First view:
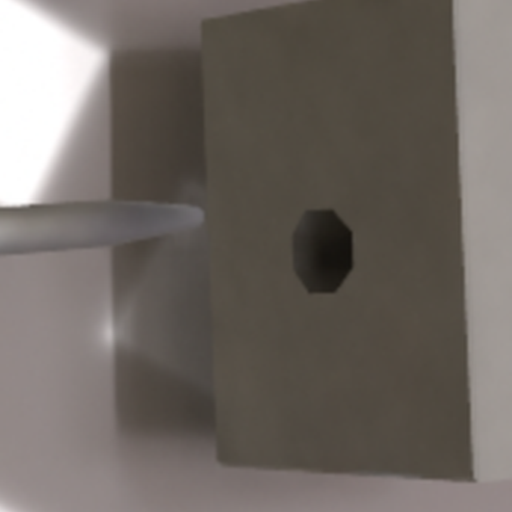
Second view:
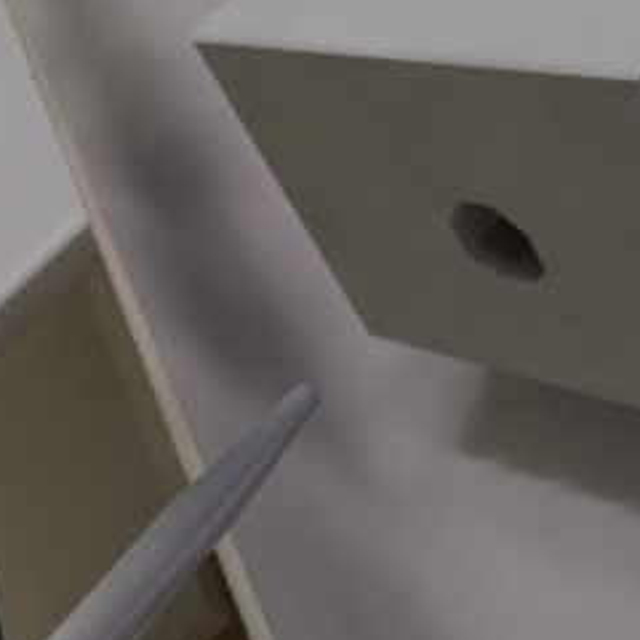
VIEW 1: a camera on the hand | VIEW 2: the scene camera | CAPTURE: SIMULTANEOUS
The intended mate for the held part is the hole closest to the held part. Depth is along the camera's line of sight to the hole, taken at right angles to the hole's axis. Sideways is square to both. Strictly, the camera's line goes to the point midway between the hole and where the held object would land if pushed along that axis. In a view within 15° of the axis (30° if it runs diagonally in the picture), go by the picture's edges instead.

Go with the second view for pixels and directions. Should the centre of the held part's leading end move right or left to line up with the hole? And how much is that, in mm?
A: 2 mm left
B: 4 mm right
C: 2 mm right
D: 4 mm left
B
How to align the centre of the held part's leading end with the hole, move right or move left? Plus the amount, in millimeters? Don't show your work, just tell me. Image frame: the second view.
right, 4 mm
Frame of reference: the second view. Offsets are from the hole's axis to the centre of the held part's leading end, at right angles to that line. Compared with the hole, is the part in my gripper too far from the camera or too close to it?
It's too far from the camera.
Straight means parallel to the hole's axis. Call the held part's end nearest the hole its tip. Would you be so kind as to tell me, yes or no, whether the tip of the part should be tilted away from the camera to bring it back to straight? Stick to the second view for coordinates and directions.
No
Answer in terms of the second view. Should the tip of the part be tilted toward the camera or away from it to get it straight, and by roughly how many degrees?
Toward the camera, 3°
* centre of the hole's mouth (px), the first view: (320, 251)
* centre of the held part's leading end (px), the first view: (198, 216)
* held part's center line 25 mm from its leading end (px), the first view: (56, 227)
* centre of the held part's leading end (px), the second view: (311, 391)
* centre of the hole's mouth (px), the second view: (496, 246)
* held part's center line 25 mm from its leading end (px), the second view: (148, 580)
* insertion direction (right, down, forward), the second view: [0.60, -0.64, 0.48]
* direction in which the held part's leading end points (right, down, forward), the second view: [0.56, -0.64, 0.53]
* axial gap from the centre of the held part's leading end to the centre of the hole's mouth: 25 mm
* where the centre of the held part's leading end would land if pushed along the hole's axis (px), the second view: (459, 229)
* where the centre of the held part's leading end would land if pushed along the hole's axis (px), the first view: (327, 216)
